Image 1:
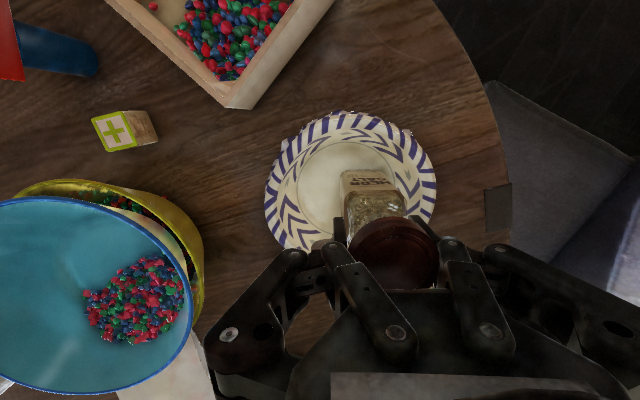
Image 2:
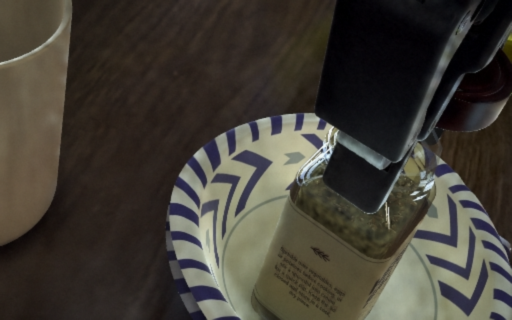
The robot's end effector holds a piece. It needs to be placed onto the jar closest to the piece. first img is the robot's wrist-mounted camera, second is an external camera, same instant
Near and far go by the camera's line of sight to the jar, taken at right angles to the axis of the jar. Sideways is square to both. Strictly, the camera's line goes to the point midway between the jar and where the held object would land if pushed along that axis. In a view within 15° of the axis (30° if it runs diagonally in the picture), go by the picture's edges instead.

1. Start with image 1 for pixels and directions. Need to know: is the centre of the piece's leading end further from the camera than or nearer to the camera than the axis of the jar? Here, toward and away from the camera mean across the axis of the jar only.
nearer
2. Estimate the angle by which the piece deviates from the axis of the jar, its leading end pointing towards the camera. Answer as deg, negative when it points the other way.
-1
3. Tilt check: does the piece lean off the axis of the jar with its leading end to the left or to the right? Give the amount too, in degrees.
0°
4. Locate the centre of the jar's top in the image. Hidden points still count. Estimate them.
[382, 239]
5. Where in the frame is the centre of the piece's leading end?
[388, 254]
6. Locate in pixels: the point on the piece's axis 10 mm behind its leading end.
[393, 265]
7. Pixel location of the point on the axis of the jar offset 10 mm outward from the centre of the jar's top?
[386, 248]
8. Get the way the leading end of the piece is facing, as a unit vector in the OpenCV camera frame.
[0.03, -0.32, 0.95]
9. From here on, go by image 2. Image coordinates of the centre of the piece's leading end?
[435, 84]
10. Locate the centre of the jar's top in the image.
[390, 135]
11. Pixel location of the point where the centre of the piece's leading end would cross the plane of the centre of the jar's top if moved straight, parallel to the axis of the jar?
[406, 140]
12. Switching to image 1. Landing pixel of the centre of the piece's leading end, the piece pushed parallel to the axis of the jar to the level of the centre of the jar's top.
[378, 232]
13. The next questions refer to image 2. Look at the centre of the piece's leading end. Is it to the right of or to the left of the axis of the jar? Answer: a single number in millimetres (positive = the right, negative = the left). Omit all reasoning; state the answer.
+5.6
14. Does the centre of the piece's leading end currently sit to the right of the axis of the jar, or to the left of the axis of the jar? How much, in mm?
right, 5.6 mm
